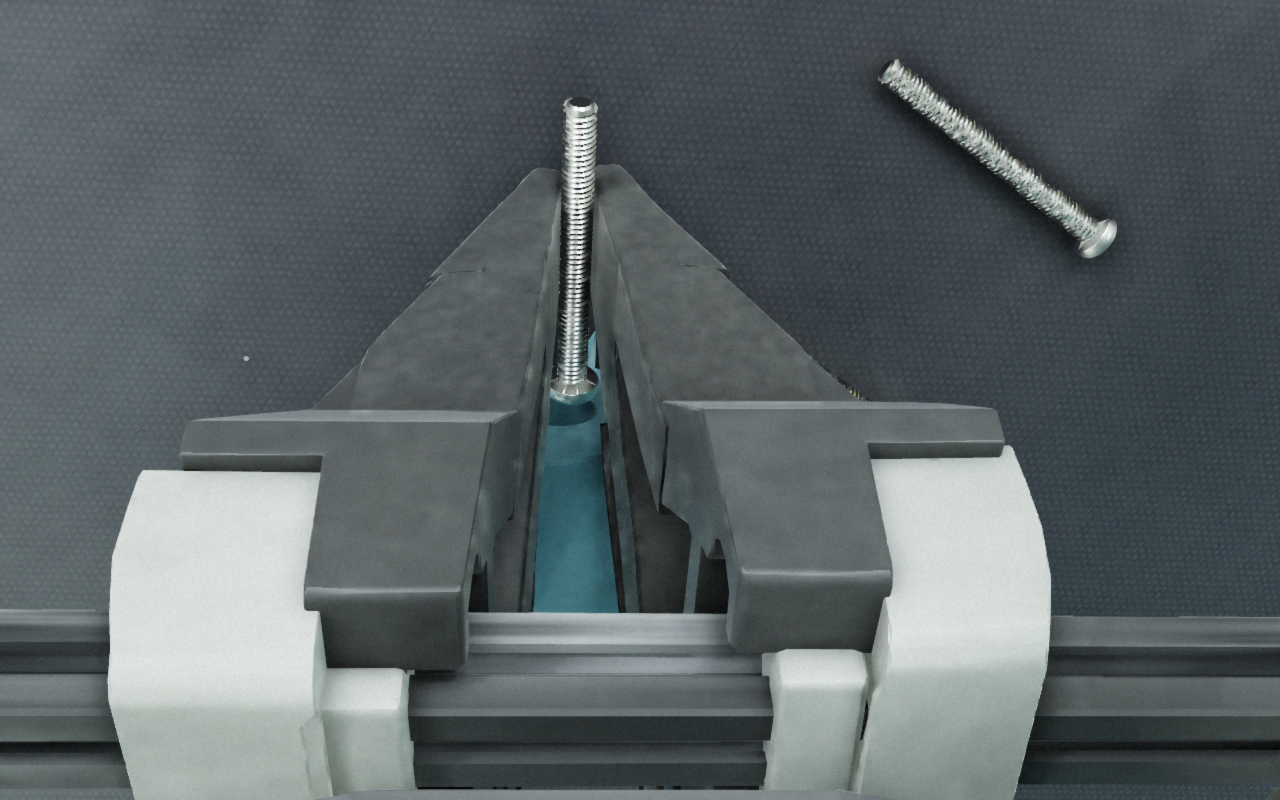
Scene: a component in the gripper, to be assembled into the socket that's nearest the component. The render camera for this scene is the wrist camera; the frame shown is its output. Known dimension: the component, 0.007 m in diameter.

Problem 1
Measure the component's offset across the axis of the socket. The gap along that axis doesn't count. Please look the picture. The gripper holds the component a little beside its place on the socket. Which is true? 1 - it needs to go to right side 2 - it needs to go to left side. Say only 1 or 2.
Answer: 2
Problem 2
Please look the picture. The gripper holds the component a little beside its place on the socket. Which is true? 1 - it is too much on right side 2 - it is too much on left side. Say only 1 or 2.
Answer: 1
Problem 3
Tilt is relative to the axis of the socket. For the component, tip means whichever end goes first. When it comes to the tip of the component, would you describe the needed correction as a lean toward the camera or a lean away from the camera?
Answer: Toward
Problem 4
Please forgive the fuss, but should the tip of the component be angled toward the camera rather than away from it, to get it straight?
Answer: Yes
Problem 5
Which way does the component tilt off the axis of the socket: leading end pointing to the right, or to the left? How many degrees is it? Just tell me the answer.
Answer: 0 degrees
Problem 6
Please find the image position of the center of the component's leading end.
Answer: (571, 394)
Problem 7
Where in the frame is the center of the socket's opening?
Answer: (559, 409)
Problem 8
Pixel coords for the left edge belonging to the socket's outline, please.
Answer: (520, 408)
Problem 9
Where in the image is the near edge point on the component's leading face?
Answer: (570, 411)
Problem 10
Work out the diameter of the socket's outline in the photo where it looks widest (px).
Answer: 77
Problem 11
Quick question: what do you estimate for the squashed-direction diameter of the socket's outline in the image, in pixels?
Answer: 32
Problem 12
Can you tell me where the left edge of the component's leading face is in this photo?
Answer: (544, 393)
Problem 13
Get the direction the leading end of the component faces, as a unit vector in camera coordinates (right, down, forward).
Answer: [-0.05, 0.78, 0.63]
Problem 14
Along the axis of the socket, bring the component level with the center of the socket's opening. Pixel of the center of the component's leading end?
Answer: (570, 410)
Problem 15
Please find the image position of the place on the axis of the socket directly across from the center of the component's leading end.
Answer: (559, 393)
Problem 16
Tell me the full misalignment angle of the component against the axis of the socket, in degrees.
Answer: 14
